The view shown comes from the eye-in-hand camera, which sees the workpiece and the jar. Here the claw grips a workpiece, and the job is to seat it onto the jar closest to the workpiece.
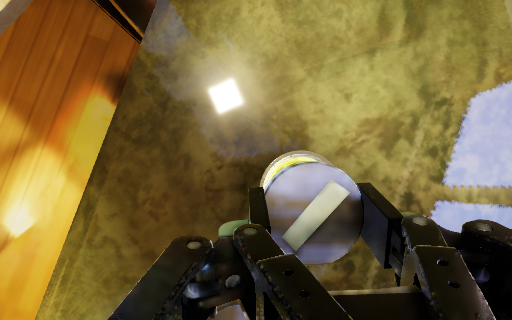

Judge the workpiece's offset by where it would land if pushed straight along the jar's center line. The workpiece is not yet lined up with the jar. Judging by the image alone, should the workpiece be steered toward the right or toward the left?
Toward the left
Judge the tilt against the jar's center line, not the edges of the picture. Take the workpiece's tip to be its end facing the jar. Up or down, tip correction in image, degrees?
Down 3°
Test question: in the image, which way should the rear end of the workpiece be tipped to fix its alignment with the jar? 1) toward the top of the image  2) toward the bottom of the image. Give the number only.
1
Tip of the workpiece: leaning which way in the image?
Left
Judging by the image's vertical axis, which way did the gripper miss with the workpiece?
Down
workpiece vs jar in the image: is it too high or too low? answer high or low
low
